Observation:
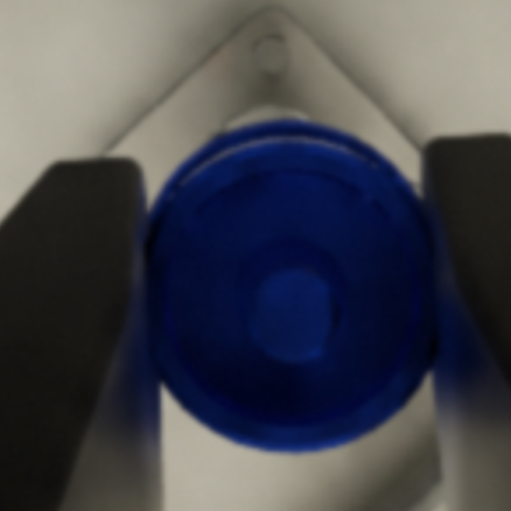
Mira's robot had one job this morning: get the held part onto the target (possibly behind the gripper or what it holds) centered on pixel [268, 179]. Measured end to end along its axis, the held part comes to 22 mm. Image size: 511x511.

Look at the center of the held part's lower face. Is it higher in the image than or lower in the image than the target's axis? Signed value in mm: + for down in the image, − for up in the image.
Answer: +5.1
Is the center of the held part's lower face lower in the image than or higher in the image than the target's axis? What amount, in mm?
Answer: lower, 5.1 mm
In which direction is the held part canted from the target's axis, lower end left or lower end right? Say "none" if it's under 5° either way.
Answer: none
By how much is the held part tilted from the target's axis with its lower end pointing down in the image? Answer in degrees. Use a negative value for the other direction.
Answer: -6.3
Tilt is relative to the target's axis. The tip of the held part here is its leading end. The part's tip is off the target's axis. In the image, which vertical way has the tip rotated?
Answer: Up
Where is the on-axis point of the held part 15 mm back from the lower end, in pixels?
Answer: (290, 298)
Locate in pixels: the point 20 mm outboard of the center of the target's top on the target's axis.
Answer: (269, 154)
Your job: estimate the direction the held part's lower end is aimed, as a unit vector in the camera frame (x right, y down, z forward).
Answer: [0.06, 0.01, 1.00]
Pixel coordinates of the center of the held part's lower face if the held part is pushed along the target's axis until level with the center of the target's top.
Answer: (283, 271)
